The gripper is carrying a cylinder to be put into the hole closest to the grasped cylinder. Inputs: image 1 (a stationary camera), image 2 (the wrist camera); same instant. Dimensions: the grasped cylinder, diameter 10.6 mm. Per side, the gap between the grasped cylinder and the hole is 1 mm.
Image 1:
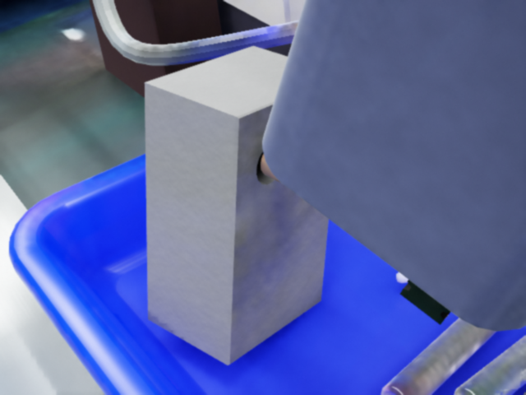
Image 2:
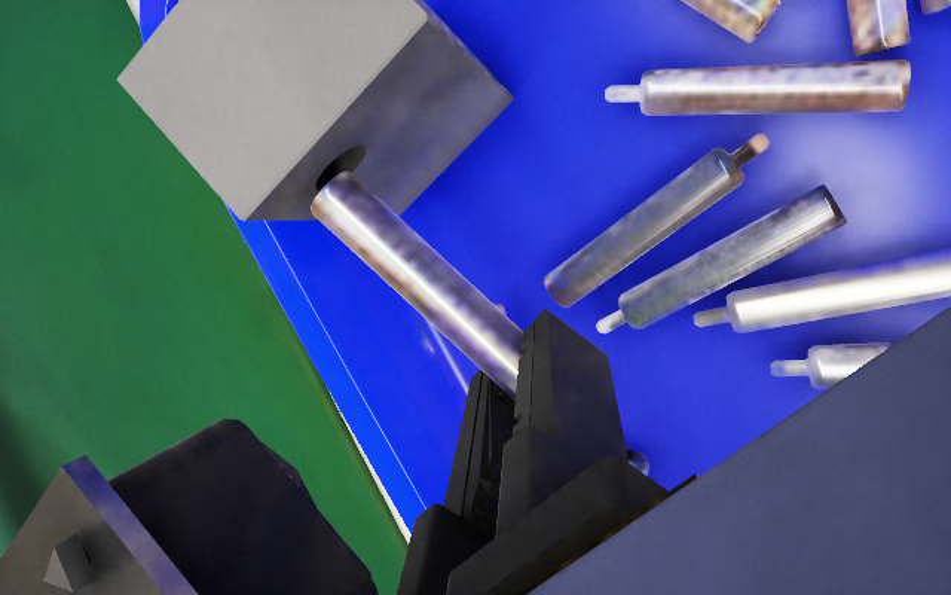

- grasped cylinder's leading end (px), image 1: [271, 156]
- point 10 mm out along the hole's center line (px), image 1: [299, 174]
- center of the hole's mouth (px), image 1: [271, 163]
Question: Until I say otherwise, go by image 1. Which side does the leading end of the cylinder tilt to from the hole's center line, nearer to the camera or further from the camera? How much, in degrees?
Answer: 7 deg nearer
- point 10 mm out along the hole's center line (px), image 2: [375, 206]
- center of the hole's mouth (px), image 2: [341, 168]
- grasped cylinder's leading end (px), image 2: [328, 190]
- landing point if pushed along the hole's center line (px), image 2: [319, 180]
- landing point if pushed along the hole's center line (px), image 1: [263, 153]
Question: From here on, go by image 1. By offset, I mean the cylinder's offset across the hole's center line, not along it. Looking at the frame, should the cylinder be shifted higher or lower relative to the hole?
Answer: Lower
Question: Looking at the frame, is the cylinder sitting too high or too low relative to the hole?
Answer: Too high
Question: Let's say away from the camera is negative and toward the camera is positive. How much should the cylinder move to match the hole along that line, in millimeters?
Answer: -5.3 mm
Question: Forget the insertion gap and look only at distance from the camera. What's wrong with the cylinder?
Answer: Too close to the camera.
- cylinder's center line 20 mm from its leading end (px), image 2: [406, 262]
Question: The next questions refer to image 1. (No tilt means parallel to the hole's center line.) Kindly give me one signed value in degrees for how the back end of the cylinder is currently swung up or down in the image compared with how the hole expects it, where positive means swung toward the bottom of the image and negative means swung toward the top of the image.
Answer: +4°
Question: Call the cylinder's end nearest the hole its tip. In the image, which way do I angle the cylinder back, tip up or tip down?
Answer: Tip down
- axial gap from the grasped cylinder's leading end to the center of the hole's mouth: 2.7 mm
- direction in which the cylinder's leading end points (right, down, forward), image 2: [-0.74, -0.68, -0.02]
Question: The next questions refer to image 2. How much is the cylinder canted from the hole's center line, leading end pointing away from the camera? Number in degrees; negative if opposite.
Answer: -5
